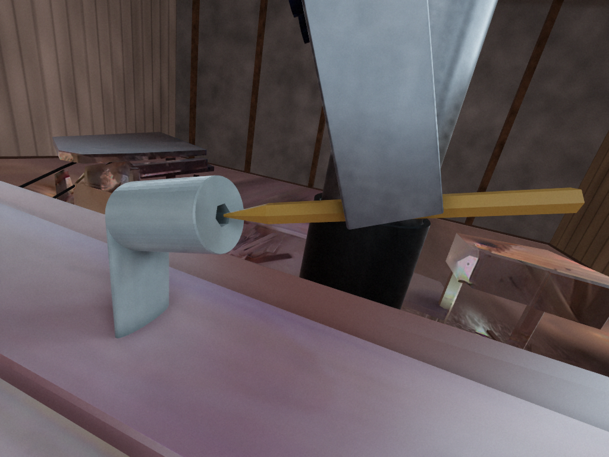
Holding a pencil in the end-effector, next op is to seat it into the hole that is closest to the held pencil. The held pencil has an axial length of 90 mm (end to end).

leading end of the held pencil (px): (224, 215)
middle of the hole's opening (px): (223, 215)
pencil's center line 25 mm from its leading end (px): (305, 211)
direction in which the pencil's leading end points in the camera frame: [-0.98, 0.03, 0.18]
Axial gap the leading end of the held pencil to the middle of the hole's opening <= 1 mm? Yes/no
yes
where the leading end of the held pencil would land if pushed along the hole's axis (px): (222, 215)
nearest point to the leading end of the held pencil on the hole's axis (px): (224, 215)
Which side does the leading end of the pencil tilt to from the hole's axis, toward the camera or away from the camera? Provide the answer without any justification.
toward
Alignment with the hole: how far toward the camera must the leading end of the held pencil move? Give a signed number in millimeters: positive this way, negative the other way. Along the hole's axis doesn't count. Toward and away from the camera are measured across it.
0
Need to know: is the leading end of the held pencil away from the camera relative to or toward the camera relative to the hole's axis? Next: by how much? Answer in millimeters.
0 mm
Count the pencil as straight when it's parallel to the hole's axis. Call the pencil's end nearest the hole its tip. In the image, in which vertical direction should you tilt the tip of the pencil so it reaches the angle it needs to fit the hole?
Up
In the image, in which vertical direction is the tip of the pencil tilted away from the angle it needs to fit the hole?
Down
